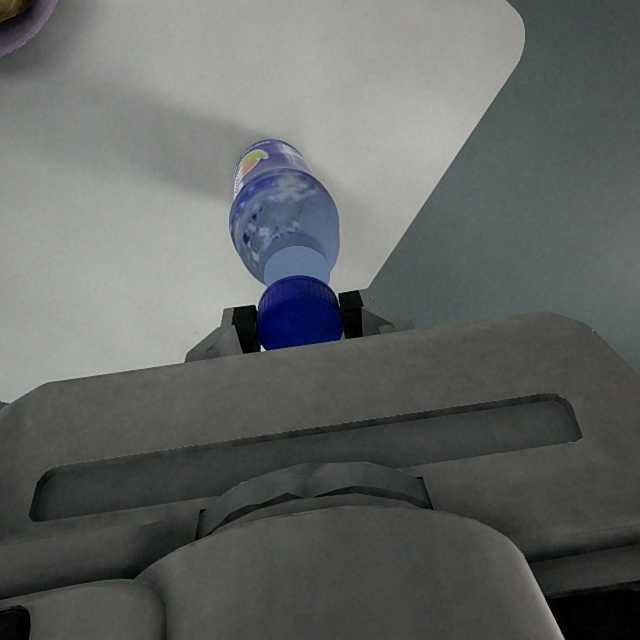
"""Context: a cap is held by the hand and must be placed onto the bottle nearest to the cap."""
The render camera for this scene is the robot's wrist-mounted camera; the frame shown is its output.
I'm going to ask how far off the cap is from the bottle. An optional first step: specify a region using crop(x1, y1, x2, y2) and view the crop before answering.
crop(230, 210, 380, 360)
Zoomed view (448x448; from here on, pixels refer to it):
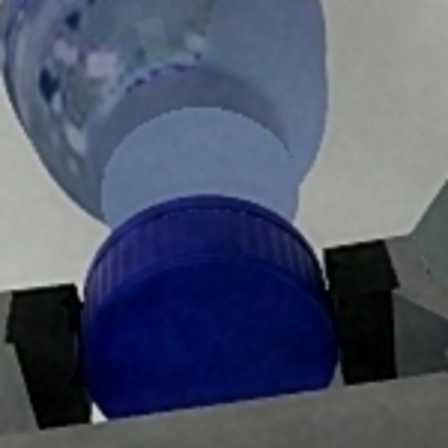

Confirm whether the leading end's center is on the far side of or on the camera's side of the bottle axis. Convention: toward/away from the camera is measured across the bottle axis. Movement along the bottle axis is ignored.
Far side

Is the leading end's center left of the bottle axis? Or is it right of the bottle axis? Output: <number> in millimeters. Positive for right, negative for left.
-3.3

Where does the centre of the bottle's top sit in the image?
(202, 197)

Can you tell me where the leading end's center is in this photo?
(205, 301)

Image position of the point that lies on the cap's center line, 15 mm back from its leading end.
(211, 354)

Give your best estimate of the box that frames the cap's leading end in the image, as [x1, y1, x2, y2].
[82, 193, 324, 396]

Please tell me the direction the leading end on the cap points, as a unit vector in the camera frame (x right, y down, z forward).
[-0.11, -0.57, 0.81]

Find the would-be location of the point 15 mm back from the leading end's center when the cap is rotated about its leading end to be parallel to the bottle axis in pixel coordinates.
(216, 353)

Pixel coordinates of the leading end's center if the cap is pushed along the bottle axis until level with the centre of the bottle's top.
(194, 249)

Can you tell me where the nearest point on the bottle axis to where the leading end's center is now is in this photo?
(214, 247)
